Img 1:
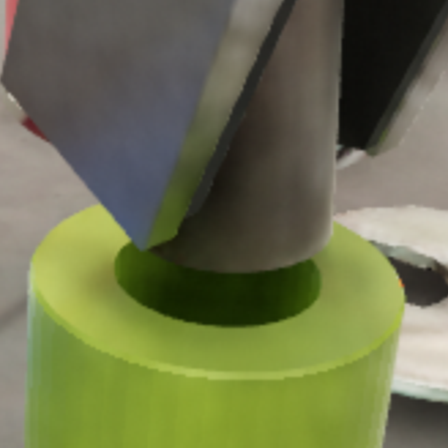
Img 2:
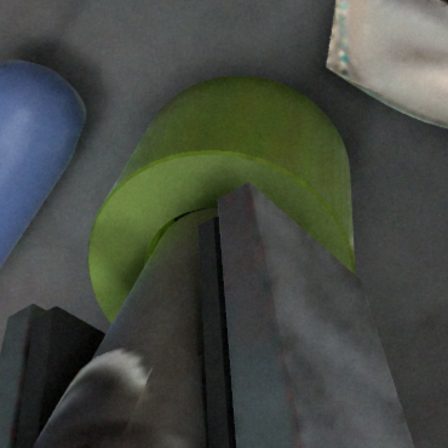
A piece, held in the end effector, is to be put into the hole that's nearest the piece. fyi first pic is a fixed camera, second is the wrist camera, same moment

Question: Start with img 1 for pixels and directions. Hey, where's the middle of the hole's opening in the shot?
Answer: [218, 272]
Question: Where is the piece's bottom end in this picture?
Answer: [233, 226]
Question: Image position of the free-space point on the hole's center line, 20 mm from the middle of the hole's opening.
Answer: [236, 92]
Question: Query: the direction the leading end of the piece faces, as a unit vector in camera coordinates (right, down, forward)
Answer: [0.00, 0.90, 0.44]
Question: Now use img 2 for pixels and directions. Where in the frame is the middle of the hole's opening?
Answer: [218, 275]
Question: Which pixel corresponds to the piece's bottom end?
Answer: [226, 275]
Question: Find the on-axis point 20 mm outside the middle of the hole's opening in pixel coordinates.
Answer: [194, 373]
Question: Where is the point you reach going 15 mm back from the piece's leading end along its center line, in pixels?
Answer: [199, 344]
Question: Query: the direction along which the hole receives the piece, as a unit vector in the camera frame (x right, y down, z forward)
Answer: [0.11, -0.35, 0.93]
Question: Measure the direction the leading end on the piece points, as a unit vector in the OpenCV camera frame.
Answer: [0.18, -0.32, 0.93]
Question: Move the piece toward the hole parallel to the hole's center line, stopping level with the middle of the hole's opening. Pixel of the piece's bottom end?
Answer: [229, 259]
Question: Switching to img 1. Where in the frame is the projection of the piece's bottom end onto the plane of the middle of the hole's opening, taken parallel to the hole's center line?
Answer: [230, 259]
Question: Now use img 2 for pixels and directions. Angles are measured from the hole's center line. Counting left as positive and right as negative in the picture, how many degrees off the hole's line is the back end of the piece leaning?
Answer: 5°
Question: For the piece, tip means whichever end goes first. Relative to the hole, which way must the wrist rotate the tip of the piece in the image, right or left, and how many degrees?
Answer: Left, 5 degrees
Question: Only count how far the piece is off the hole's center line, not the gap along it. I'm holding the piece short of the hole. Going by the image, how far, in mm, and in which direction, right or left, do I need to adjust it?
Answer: 1.0 mm, left
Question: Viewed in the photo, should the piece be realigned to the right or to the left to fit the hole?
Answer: Left
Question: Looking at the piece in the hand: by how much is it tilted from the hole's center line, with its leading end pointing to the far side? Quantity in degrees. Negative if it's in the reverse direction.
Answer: 1
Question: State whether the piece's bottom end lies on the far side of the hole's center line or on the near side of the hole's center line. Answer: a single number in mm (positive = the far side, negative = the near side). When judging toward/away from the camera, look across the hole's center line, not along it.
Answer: -3.0
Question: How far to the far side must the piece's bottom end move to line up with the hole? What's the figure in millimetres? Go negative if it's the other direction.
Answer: 3.0
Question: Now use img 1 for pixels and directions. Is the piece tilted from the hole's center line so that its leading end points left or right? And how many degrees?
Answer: 4° right
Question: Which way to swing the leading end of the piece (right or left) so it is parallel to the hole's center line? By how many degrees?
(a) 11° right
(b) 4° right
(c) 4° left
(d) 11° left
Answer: c
